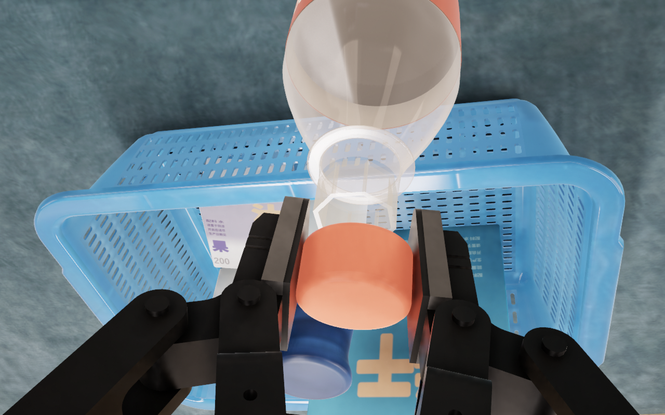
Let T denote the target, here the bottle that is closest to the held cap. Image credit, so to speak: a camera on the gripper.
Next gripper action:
Swing the held cap's back end 7° nearer to the camera, pivoting on its leading end. Shift the held cap 1.7 mm to the left and 3.2 mm further from the camera. Then slide it straight on.
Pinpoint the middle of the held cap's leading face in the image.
[358, 250]
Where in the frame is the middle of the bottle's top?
[354, 220]
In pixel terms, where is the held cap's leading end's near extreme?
[361, 219]
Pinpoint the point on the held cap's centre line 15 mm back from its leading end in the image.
[353, 300]
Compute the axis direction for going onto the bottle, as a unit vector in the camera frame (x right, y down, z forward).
[0.10, -0.73, 0.67]
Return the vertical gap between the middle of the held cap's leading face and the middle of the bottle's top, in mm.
13.4 mm
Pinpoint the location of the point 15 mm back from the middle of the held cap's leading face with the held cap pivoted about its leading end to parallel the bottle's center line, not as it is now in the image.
[353, 297]
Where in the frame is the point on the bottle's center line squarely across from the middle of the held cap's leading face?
[351, 257]
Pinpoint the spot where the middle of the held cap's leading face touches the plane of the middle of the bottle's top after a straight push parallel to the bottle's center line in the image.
[361, 213]
